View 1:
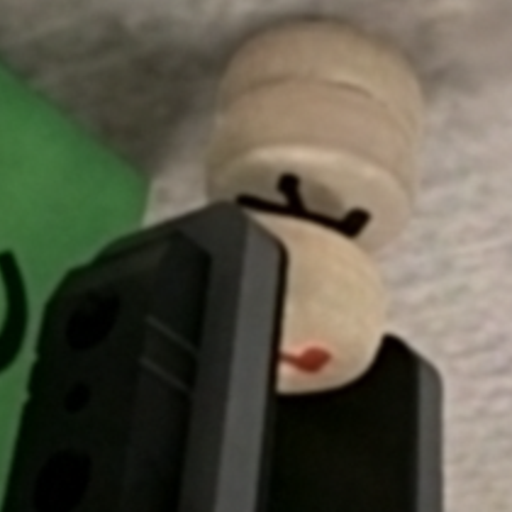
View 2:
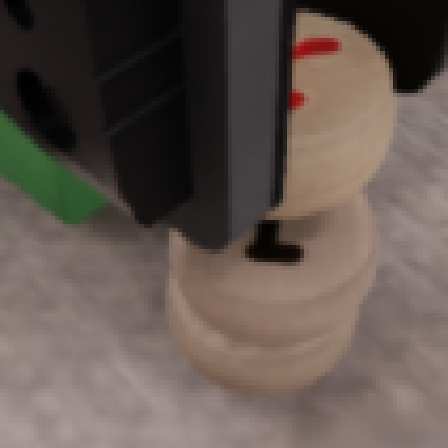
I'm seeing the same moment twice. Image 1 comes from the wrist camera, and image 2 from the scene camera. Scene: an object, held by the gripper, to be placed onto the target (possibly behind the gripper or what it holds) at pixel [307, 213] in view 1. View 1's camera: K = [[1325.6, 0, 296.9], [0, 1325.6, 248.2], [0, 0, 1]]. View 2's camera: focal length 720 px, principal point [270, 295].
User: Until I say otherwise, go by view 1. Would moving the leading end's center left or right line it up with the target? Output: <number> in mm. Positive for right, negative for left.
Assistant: +3

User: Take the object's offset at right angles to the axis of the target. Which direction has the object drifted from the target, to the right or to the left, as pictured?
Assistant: It has drifted to the left.

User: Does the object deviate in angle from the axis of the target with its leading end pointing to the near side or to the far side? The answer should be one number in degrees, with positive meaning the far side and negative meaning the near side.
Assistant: -3

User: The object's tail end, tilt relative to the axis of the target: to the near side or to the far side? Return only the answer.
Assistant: far side
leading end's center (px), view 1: [276, 267]
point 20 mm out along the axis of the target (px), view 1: [292, 369]
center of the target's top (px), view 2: [275, 216]
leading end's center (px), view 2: [273, 149]
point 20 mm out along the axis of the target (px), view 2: [282, 64]
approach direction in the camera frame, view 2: [-0.03, 0.61, 0.79]
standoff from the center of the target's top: 8 mm
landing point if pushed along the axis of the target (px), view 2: [271, 199]
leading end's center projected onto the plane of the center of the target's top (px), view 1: [282, 210]
